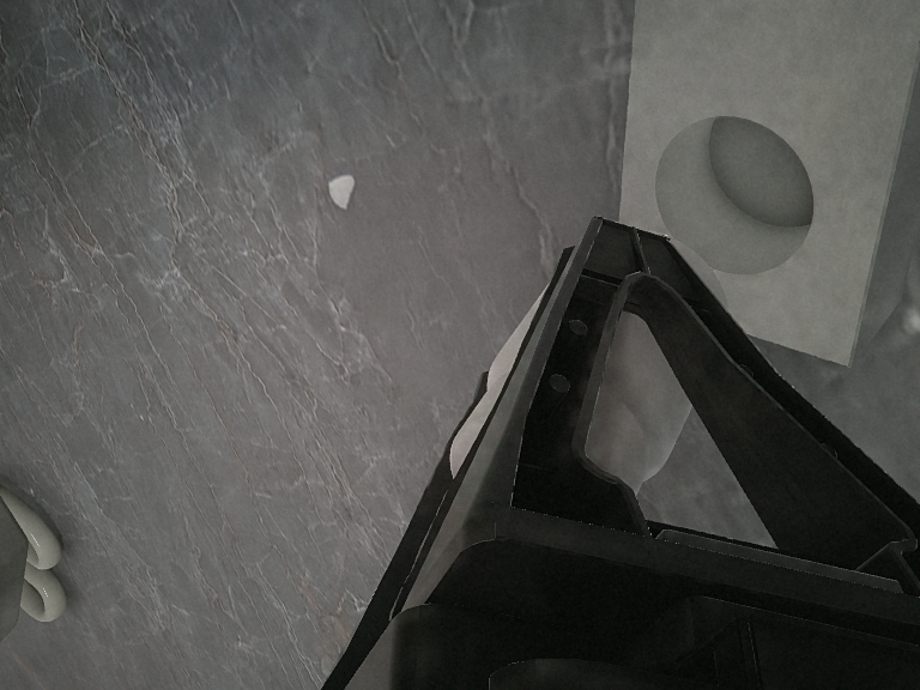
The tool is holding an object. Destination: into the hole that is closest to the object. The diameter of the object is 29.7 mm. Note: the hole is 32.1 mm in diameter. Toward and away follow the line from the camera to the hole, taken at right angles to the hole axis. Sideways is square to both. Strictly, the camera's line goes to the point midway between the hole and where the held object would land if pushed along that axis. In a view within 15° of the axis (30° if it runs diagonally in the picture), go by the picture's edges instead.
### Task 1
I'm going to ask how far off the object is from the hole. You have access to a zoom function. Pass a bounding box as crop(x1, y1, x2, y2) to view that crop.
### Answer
crop(450, 0, 920, 470)
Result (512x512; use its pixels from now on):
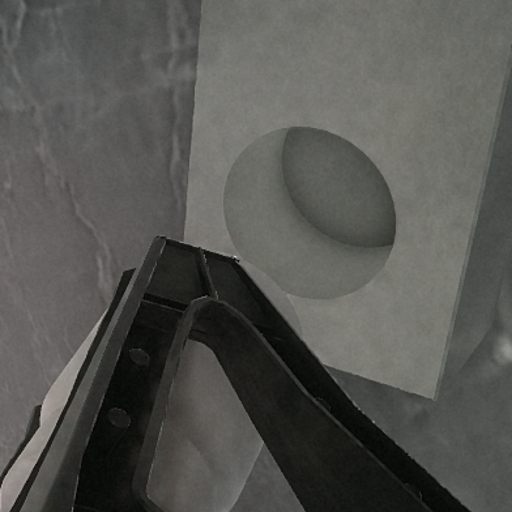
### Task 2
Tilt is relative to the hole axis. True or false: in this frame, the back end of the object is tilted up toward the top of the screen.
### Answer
False
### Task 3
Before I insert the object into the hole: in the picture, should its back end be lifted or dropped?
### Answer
Lifted
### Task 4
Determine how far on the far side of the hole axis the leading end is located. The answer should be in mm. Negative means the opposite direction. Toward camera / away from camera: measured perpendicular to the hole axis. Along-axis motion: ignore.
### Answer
4
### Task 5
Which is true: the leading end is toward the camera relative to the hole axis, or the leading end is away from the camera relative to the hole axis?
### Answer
Away
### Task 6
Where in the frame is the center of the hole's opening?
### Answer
(305, 215)
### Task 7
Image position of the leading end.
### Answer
(212, 324)
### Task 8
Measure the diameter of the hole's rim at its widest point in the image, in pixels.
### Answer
183
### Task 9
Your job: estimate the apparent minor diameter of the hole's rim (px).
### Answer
161
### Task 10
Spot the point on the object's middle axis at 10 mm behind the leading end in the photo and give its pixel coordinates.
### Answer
(191, 359)
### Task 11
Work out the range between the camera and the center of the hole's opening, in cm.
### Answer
21.6 cm
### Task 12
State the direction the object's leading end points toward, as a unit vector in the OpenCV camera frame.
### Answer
[0.43, -0.56, 0.71]
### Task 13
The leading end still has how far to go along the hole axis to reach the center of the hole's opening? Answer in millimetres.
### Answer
36 mm
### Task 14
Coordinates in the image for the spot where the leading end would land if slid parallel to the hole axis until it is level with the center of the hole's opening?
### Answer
(304, 242)
